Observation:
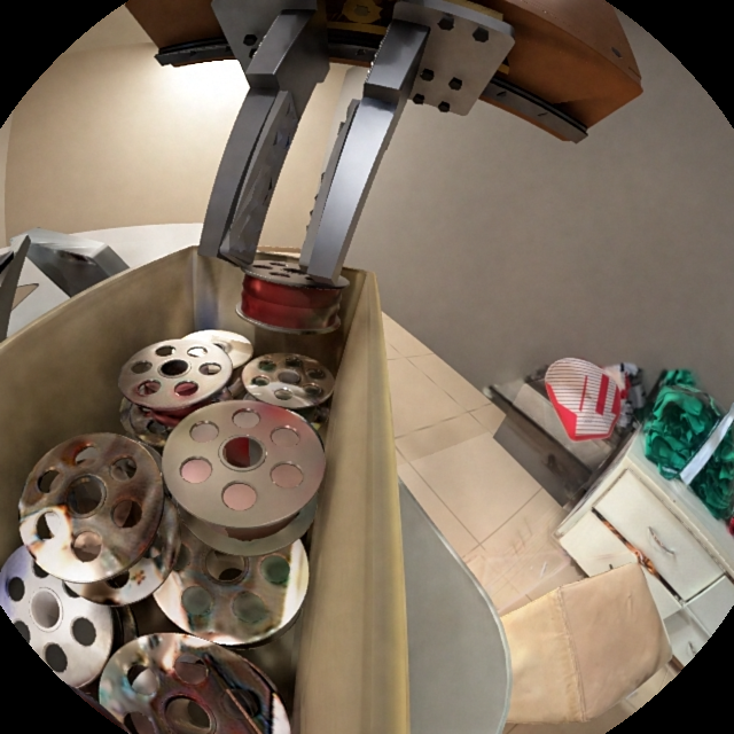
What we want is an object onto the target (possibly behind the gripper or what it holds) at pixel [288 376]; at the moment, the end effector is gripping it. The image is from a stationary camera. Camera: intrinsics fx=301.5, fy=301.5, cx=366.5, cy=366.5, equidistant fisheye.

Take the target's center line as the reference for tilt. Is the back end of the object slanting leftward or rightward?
It slants rightward.

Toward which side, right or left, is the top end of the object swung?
right

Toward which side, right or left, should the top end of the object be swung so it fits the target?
left

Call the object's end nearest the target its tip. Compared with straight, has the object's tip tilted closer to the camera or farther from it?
Closer to the camera.

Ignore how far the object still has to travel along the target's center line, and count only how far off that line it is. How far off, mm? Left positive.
1.8 mm

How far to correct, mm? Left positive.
-1.8 mm

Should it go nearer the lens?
Yes
